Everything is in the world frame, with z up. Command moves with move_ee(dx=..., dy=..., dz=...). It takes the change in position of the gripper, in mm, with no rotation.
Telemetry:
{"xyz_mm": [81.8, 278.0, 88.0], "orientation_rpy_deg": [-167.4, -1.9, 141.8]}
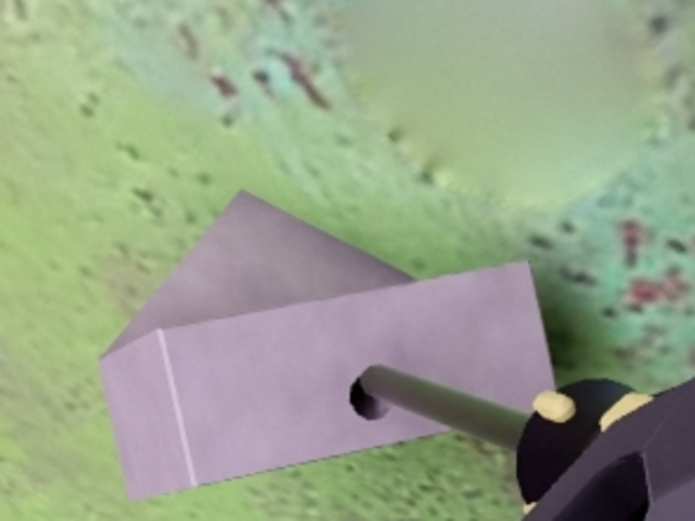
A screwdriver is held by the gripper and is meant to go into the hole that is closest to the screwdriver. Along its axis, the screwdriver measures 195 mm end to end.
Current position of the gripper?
[81.8, 278.0, 88.0]

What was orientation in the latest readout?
[-167.4, -1.9, 141.8]
